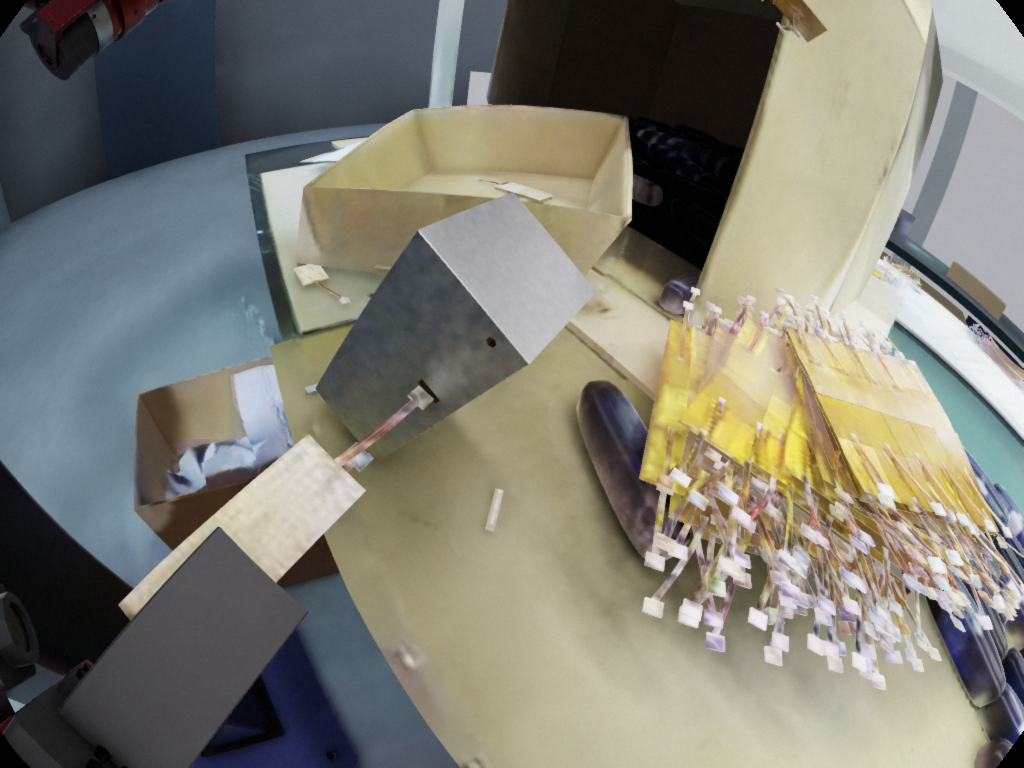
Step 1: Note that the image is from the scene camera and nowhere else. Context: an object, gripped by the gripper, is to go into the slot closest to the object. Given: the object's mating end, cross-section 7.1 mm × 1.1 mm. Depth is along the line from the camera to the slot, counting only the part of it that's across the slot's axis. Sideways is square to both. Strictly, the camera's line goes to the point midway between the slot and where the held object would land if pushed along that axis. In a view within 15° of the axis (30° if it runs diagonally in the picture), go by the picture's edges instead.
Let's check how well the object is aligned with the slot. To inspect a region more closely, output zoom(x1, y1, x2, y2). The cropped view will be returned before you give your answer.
zoom(350, 360, 460, 470)
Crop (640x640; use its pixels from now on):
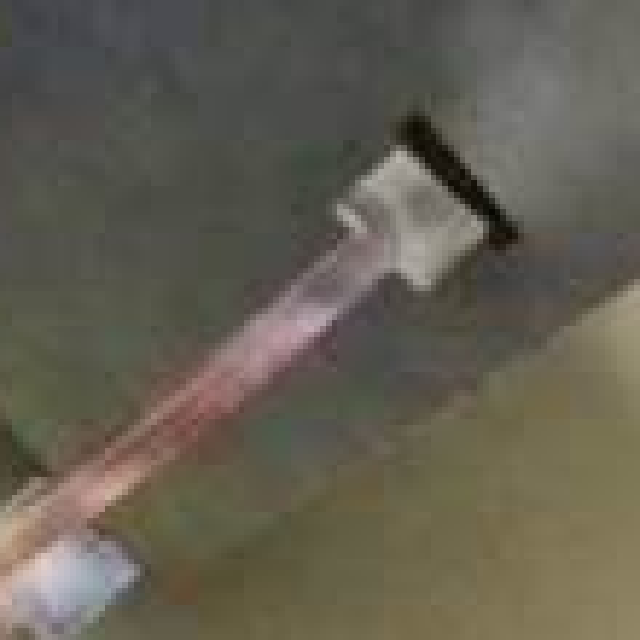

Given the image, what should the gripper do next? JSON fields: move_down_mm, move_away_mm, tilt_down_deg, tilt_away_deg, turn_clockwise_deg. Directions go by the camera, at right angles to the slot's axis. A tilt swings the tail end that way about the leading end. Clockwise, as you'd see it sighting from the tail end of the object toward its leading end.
{"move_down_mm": 0.3, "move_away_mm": -0.2, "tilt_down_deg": 1, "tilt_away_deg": 5, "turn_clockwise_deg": 12}
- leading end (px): (443, 191)
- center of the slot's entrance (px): (459, 183)
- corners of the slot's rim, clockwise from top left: (396, 133), (420, 113), (522, 234), (497, 252)
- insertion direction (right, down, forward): [0.49, -0.53, 0.69]
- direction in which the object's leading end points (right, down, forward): [0.46, -0.48, 0.75]
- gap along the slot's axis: 1 mm
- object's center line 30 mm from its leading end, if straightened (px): (93, 506)
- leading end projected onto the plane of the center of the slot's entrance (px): (454, 181)
